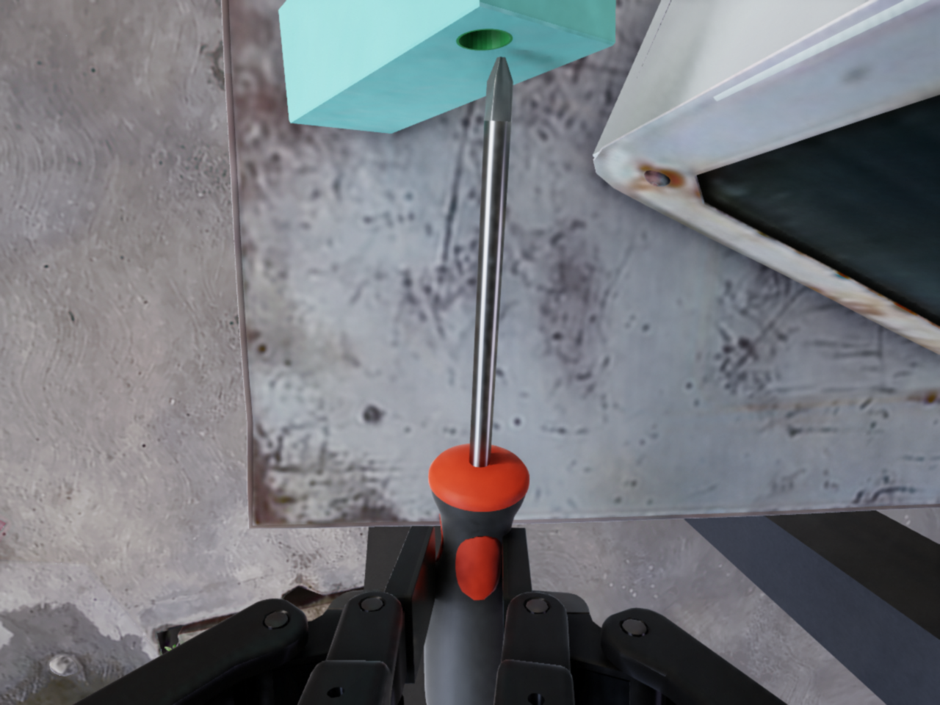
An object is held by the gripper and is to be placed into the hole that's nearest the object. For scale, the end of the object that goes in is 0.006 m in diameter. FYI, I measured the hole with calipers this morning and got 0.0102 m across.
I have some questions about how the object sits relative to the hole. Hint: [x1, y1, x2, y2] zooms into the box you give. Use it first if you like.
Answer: [380, 0, 570, 190]
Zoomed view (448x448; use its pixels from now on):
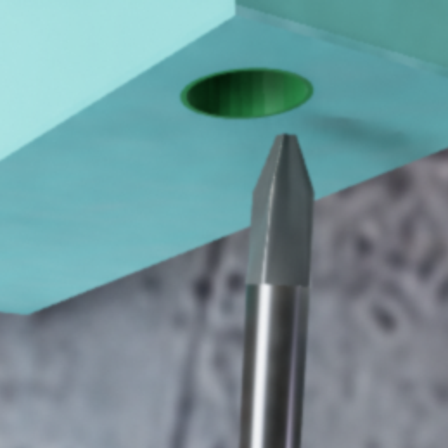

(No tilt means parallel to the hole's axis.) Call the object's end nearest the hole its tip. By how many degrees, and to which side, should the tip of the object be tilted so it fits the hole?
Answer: 5° to the left

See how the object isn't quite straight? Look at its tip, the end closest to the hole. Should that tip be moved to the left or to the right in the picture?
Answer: Left

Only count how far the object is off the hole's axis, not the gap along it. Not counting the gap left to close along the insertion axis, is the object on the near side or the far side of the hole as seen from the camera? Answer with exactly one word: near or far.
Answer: far

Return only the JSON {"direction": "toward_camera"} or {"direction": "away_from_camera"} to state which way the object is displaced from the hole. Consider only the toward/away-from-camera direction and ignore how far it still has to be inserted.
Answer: {"direction": "away_from_camera"}

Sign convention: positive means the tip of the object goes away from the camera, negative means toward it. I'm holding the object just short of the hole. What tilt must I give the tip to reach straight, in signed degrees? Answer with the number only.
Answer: 11

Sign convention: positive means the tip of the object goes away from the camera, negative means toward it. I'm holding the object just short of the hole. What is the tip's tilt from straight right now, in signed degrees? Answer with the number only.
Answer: -11

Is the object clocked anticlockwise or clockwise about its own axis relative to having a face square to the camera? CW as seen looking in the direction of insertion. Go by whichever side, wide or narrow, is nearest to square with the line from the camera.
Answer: Clockwise

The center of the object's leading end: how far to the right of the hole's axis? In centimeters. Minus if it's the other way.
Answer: 0.33

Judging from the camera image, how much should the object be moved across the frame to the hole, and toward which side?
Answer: 3.3 mm toward the left

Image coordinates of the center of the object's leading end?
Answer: [286, 134]

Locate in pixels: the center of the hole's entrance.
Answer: [246, 94]

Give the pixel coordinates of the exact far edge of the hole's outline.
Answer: [248, 116]

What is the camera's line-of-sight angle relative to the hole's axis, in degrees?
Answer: 71°

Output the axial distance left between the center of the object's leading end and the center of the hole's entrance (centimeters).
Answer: 0.23 cm

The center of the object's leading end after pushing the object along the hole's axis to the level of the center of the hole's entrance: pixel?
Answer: [285, 105]
